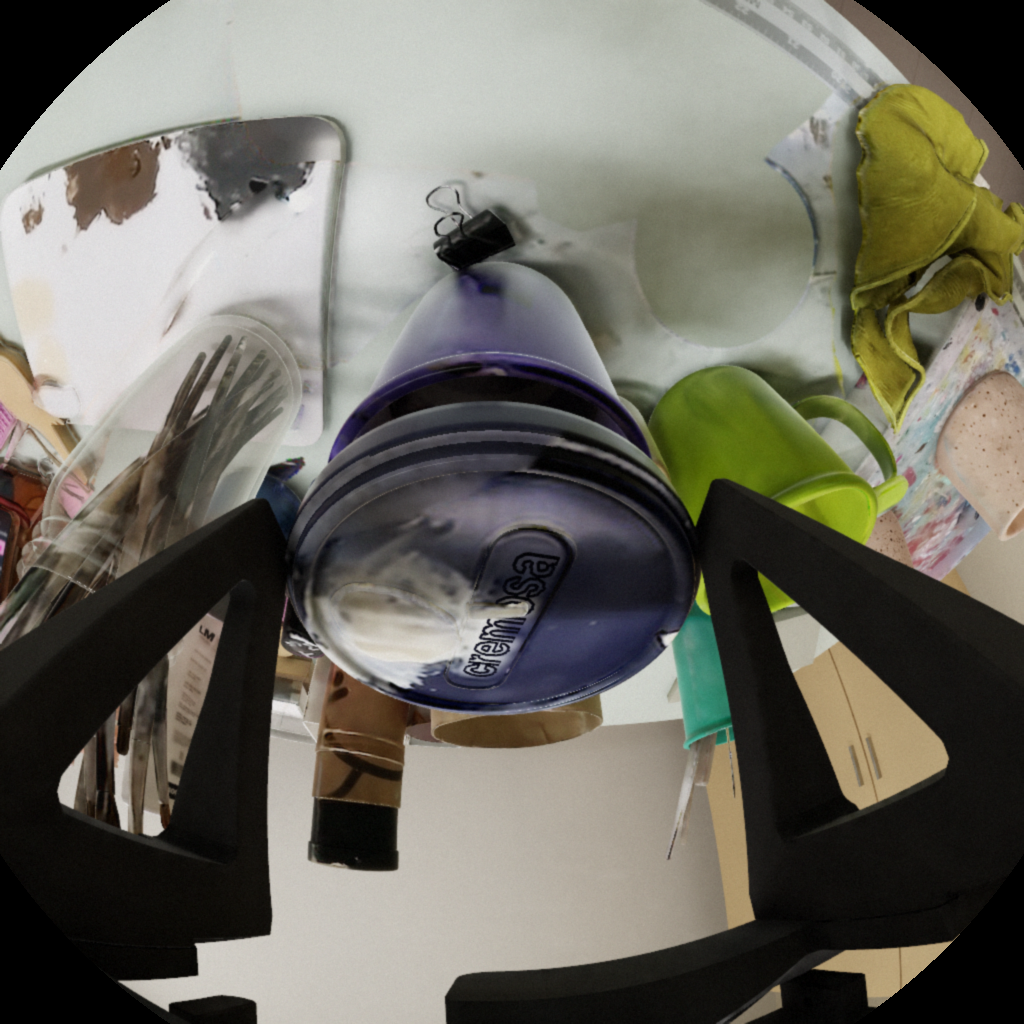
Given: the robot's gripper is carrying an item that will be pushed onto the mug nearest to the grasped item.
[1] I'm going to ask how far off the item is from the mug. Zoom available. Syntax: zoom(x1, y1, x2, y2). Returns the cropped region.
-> zoom(170, 180, 720, 730)
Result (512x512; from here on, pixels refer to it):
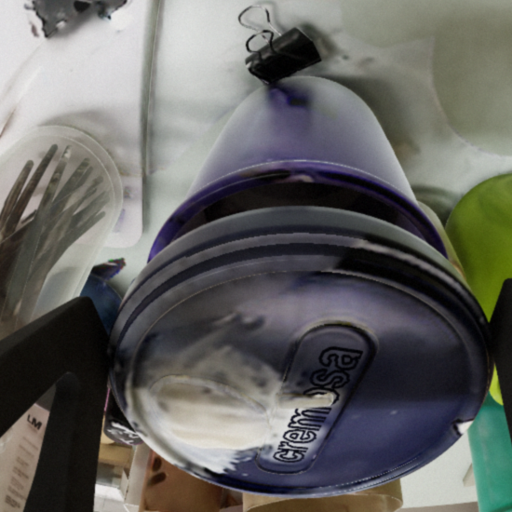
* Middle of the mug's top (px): (299, 310)
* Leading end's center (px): (302, 382)
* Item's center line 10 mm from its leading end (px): (304, 416)
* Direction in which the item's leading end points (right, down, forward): [-0.06, -0.63, 0.78]
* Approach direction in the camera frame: [-0.06, -0.73, 0.68]
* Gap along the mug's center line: 23.9 mm
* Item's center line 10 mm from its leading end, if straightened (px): (304, 419)
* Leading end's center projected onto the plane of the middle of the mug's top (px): (299, 308)
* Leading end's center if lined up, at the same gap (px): (301, 384)
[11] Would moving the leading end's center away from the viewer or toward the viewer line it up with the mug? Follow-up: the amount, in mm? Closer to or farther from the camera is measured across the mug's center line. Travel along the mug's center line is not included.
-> Away, 0.8 mm
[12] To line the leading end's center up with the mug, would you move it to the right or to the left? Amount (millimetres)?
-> Left, 0.2 mm
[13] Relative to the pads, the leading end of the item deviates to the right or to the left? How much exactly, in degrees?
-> 0°
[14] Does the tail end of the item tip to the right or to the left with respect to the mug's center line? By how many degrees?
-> 0°
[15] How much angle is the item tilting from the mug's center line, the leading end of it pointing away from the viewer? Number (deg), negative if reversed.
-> 8
